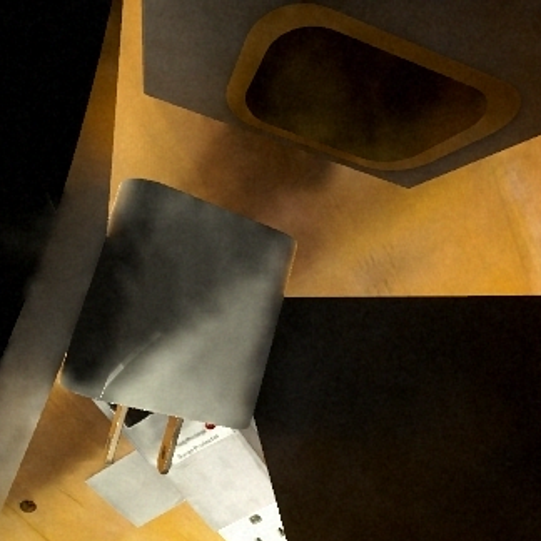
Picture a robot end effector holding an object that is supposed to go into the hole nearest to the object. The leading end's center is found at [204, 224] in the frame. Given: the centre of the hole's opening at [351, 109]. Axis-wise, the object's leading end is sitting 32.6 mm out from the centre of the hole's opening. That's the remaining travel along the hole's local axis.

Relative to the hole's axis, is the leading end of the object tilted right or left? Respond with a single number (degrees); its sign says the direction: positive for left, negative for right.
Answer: 0
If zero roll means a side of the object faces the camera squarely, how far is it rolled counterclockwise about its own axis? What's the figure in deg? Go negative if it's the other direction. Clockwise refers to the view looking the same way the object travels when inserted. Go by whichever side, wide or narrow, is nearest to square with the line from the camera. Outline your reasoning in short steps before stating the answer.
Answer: Across its leading end, its midline runs from [118, 191] to [279, 253]
Square to the camera, that would run from [119, 199] to [288, 249]
So it's rolled about 14° clockwise
Answer: -14
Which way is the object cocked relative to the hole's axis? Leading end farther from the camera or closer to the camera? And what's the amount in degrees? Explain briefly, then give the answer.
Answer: If it were straight, the object would be seen about 76° from end-on
It's seen about 72° from end-on
Its rear end leans 76 - 72 = 4° closer to the camera, so its leading end points farther from the camera
Answer: 4° farther
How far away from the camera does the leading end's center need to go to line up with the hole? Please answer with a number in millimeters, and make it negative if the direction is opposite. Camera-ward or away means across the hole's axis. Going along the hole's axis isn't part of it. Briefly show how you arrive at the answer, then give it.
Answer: Leading end at [204, 224], hole at [351, 109]
Gap along the axis ≈ 32.6 mm
Pushed straight in, it lands at [241, 94]
Its miss has a component of 4.2 px farther from the camera
Scale that way ≈ 2.94 px/mm
Offset = 4.2 / 2.94 = 1.4 mm
Answer: -1.4
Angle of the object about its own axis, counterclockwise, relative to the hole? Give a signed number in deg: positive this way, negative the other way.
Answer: -8
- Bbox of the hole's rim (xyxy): [245, 28, 487, 161]
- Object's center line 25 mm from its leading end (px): [175, 325]
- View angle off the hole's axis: 56°
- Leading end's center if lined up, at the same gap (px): [312, 248]
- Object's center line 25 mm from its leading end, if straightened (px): [175, 325]
